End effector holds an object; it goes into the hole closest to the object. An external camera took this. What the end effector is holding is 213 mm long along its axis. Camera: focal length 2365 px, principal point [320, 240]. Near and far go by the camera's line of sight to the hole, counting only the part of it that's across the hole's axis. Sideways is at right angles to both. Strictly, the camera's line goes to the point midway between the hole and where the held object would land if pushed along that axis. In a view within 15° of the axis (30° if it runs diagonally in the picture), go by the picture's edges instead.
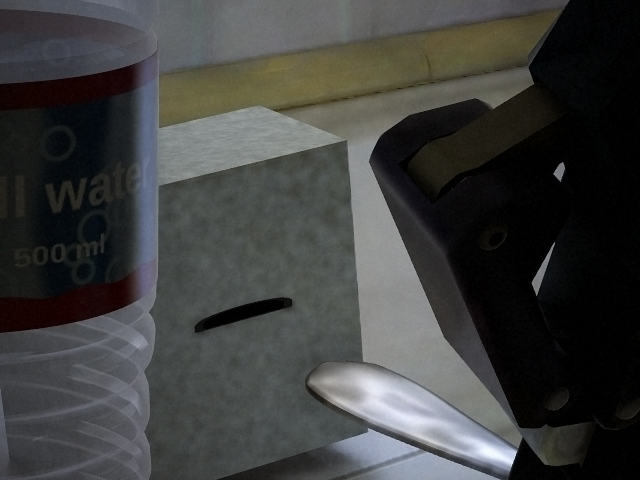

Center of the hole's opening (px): [243, 312]
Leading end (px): [323, 365]
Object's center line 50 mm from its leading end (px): [448, 437]
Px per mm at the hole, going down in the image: 4.2
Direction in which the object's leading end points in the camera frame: [-0.52, -0.26, 0.82]
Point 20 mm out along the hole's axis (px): [286, 335]
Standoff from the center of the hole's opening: 32.6 mm
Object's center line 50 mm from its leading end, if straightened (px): [447, 433]
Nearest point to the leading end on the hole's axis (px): [314, 351]
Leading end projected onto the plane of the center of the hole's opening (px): [252, 325]

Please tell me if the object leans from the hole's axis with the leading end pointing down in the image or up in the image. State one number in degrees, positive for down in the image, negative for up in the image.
-1

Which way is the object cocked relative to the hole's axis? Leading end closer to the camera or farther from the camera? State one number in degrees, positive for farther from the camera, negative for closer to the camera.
-1

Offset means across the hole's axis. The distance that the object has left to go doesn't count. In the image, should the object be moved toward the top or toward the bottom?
Top

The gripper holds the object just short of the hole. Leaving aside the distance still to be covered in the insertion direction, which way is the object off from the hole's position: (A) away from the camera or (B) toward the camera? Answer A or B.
A

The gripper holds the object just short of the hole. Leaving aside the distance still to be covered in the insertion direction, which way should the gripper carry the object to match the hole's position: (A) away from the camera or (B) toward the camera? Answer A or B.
B
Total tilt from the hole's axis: 1°
